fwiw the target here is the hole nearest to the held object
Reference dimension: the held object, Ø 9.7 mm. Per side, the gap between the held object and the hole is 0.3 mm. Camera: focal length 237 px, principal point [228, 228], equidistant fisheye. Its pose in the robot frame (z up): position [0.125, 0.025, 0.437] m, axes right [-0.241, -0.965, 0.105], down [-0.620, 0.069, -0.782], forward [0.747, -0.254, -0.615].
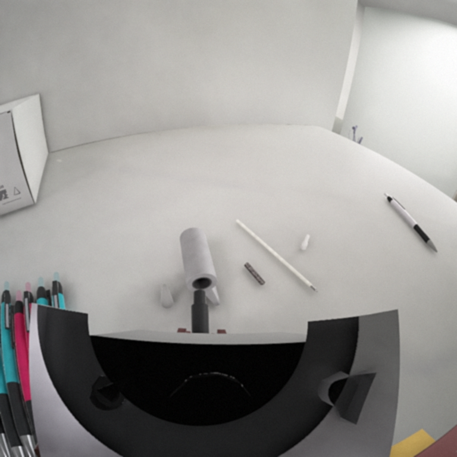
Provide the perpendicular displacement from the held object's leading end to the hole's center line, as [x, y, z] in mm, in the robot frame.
[0.0, -3.3, -4.9]

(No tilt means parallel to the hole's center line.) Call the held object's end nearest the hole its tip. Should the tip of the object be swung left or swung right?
It should be swung left.

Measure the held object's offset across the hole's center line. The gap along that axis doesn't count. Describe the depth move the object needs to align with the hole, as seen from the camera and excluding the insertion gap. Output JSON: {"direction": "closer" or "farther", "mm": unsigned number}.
{"direction": "farther", "mm": 5}

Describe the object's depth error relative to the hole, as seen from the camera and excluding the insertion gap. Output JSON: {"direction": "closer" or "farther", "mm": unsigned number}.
{"direction": "closer", "mm": 5}

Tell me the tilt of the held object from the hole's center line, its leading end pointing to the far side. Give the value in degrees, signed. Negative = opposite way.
-4

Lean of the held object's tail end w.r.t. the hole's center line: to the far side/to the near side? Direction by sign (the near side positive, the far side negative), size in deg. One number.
-4

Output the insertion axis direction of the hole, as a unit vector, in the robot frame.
[1.00, 0.00, 0.00]

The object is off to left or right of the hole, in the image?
Left

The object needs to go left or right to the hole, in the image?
Right

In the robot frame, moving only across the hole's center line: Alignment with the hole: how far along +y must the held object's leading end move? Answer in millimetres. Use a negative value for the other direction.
-3

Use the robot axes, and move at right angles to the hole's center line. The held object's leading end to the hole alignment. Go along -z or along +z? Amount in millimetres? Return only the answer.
5 mm -z

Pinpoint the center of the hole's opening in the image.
[202, 283]

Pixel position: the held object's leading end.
[199, 292]

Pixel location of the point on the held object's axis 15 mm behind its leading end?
[199, 316]

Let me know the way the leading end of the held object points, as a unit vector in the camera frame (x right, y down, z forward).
[-0.08, -0.69, 0.72]

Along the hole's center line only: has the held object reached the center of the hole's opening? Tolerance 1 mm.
no

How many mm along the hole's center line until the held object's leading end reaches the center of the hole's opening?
10 mm

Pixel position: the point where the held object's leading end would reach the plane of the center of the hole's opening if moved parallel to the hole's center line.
[196, 278]

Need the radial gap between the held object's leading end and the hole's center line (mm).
6
